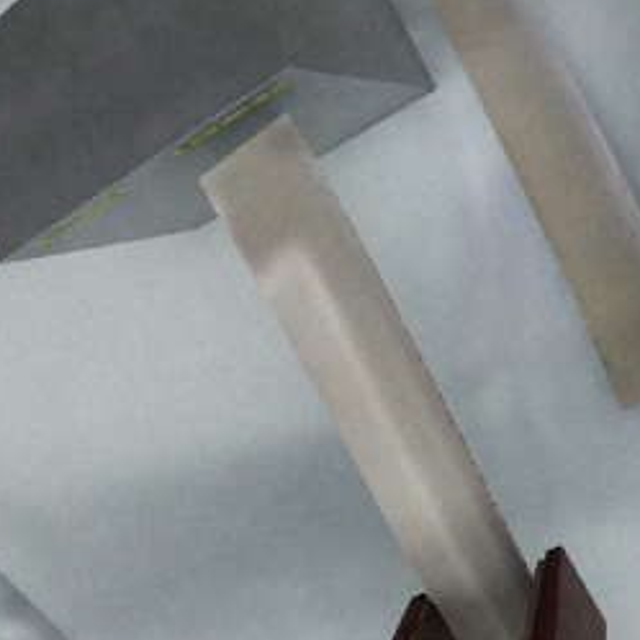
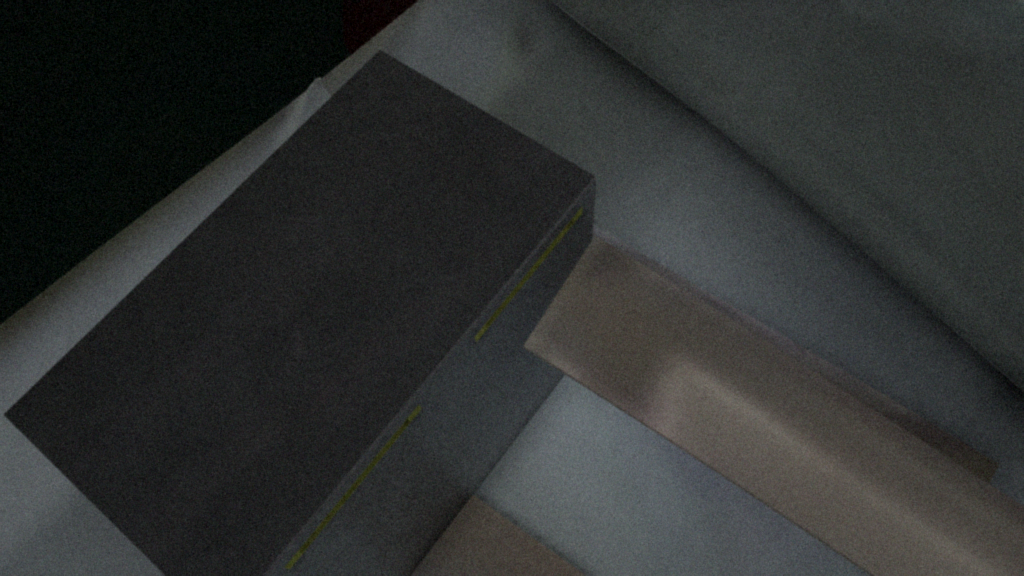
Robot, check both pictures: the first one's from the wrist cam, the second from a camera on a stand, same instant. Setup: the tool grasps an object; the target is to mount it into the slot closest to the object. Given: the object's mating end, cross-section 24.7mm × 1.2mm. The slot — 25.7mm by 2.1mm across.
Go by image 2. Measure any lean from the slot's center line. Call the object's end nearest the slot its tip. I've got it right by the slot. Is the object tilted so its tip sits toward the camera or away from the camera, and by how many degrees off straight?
Tip toward the camera, 5°

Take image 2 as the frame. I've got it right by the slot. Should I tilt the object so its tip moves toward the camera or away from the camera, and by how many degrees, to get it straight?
Tip away from the camera, 5°

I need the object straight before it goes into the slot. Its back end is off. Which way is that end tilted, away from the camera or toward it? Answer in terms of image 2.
Away from the camera.
